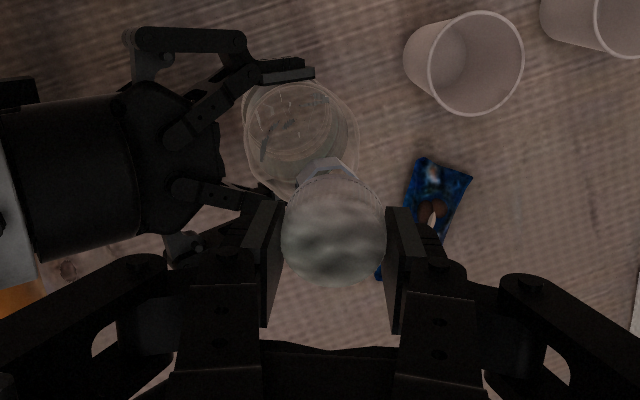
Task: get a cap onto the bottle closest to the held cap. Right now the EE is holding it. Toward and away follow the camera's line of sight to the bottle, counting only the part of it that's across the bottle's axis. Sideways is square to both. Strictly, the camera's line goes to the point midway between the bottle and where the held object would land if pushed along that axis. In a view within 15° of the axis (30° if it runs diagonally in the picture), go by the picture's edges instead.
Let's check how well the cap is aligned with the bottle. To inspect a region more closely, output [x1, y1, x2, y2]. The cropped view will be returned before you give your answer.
[240, 80, 470, 310]
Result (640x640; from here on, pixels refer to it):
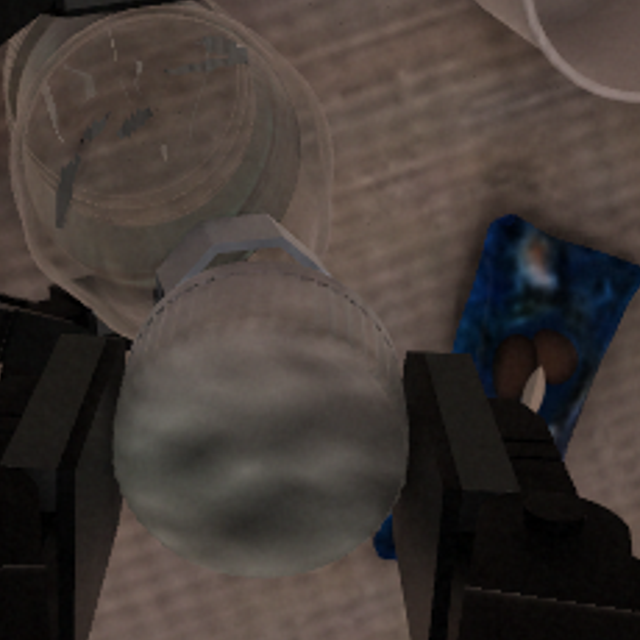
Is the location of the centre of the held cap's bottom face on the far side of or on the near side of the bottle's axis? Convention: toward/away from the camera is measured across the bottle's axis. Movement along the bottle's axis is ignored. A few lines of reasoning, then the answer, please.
Leading end at (263, 385), bottle at (252, 321)
Gap along the axis ≈ 40.8 mm
Pushed straight on, it lands at (211, 281)
Its miss has a component of 54.8 px to the near side
Scale that way ≈ 6.6 px/mm
Offset = 54.8 / 6.6 = 8.3 mm
Answer: near side
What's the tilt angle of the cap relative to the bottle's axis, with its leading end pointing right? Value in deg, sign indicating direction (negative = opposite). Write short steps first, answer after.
Leading end at (263, 385)
10 mm back along its center line: (260, 428)
If it were straight, that would be at (279, 418)
The difference has a component of 21.0 px left
At about 9.23 px/mm, that's 21.0 / 9.23 = 2.3 mm
Its tail end leans asin(2.3 / 10) = 13° that way, so its leading end points right
Answer: 13
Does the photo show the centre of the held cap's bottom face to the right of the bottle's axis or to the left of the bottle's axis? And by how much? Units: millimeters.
left, 2.6 mm
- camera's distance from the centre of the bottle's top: 20.6 cm
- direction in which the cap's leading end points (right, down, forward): [0.05, -0.43, 0.90]
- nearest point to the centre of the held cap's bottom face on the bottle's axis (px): (312, 433)
